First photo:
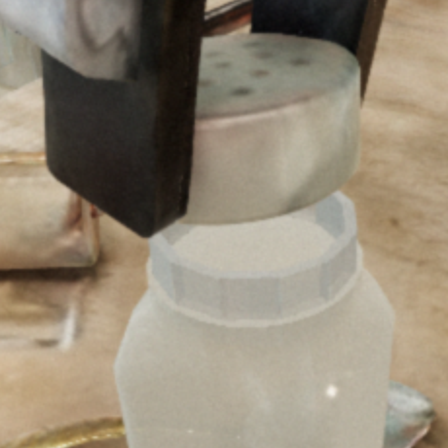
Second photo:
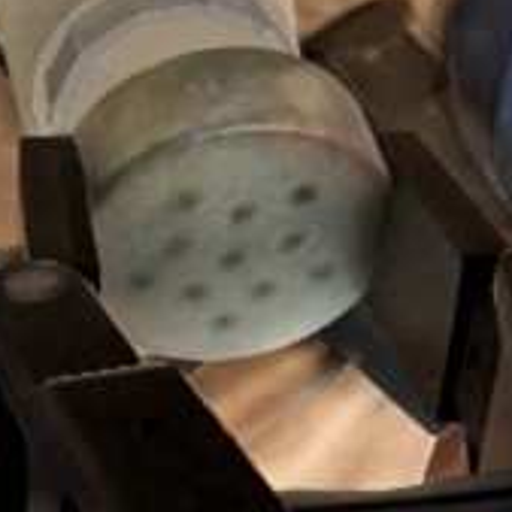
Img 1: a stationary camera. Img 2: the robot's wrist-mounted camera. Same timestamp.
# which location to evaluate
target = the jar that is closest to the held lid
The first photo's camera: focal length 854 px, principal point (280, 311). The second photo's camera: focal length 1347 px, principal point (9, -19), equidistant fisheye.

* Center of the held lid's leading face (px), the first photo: (235, 166)
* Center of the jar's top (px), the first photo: (252, 217)
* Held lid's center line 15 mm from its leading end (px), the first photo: (224, 74)
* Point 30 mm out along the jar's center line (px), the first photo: (245, 42)
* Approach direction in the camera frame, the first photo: [0.02, 0.78, 0.62]
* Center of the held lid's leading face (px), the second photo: (213, 170)
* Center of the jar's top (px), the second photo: (180, 120)
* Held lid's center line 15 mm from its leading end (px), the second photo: (233, 250)
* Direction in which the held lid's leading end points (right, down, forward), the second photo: [-0.05, -0.53, 0.85]
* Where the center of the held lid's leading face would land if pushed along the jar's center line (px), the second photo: (197, 127)
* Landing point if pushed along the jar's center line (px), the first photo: (238, 221)
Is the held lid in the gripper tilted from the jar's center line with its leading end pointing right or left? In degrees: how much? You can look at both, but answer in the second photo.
Right, 3°
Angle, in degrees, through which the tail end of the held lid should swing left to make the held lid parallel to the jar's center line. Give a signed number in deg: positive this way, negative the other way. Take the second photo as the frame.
-3
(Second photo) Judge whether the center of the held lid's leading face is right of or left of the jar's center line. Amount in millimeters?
Right, 1.9 mm
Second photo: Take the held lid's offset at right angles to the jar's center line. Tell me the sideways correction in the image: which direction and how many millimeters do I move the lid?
Left, 1.9 mm
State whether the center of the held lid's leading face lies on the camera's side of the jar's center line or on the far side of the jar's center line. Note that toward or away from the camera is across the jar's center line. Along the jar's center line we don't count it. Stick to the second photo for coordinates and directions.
Far side
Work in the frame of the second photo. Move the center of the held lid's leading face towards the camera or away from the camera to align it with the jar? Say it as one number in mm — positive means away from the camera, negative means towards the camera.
-1.9
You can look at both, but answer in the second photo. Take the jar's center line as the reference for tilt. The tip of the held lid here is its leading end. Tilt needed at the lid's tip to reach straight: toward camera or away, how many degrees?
Away, 4°
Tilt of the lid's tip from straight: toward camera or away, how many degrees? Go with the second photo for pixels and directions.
Toward, 4°
